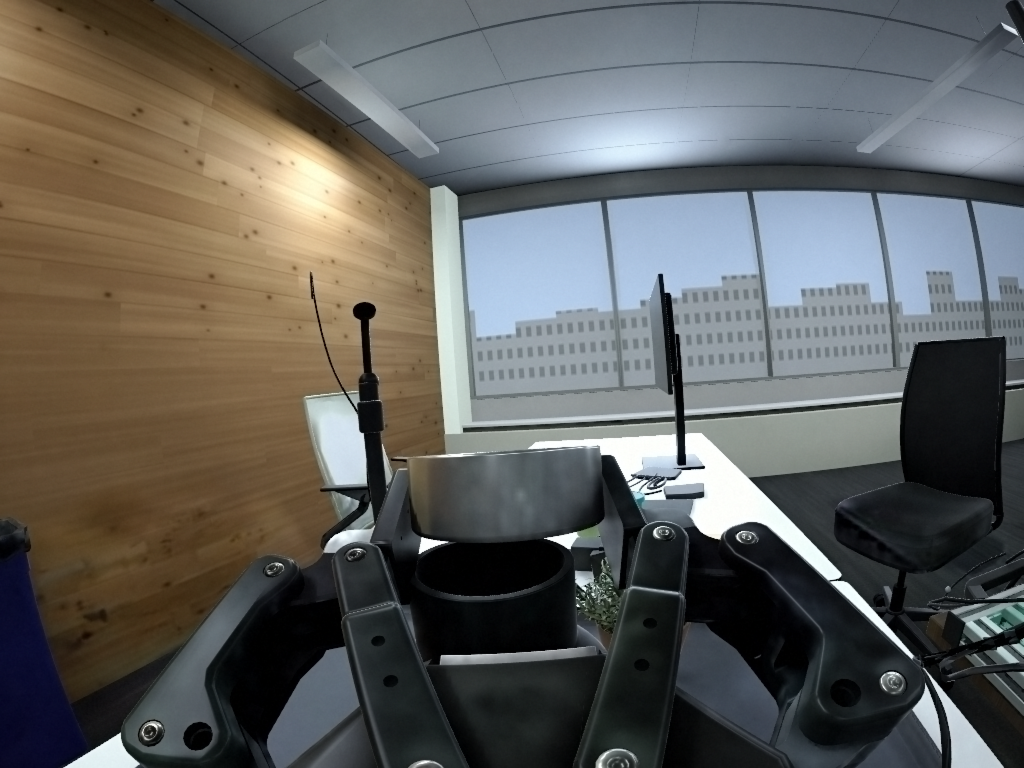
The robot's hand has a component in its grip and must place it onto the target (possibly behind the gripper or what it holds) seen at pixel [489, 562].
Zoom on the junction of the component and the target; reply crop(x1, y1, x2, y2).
crop(370, 410, 710, 750)
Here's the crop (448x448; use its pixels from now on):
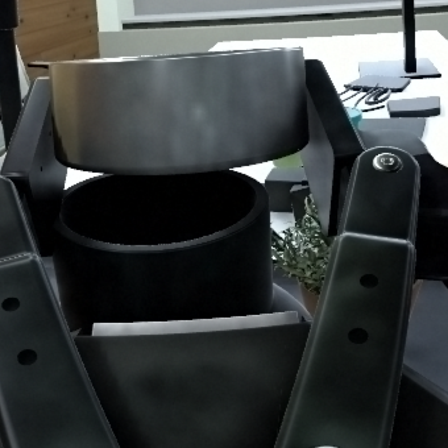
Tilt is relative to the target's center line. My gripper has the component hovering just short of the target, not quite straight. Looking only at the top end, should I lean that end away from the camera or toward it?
Toward the camera.
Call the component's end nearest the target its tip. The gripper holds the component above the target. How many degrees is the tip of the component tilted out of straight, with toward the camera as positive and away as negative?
+10.0°
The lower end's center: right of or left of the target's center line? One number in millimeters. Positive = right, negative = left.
7
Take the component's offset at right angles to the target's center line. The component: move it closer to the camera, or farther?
Closer
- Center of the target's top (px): (157,200)
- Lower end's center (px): (182,153)
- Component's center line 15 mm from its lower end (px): (178,86)
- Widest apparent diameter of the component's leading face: 254 px
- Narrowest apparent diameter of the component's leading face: 38 px
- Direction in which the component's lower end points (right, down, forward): [0.07, 0.99, -0.15]
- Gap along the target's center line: 9 mm
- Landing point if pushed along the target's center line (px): (185,188)
